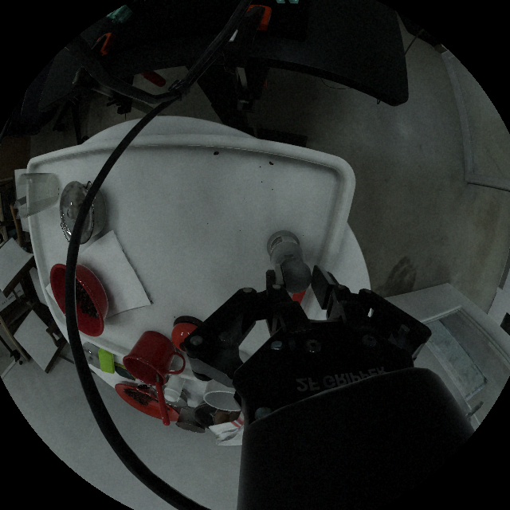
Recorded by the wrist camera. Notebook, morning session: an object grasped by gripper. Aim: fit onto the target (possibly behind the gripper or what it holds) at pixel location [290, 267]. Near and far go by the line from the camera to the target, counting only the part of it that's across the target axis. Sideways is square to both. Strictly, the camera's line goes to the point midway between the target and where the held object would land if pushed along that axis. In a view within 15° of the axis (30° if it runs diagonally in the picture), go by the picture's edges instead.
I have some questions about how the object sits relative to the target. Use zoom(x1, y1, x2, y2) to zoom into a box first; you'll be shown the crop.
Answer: zoom(240, 220, 340, 320)
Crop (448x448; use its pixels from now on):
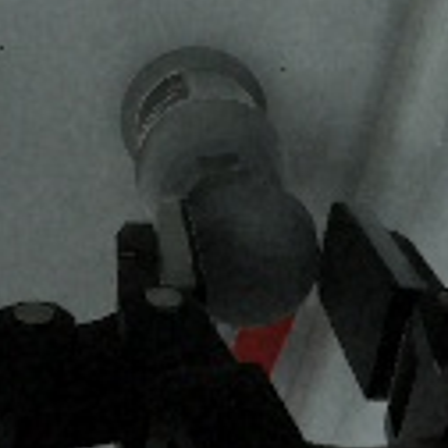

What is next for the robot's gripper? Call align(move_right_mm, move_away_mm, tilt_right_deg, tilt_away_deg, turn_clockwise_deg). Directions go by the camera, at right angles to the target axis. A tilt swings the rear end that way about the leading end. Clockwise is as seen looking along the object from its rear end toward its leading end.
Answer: align(-1.7, 1.7, 0, -1, 0)

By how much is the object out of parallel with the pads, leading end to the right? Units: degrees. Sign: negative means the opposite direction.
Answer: -0.2

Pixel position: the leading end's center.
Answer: (246,249)

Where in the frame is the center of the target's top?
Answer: (225,211)

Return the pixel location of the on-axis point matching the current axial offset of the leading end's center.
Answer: (240,259)

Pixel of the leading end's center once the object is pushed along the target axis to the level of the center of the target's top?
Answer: (230,202)

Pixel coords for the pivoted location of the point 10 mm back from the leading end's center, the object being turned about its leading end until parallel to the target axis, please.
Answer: (254,273)

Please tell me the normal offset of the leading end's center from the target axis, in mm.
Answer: 2.4
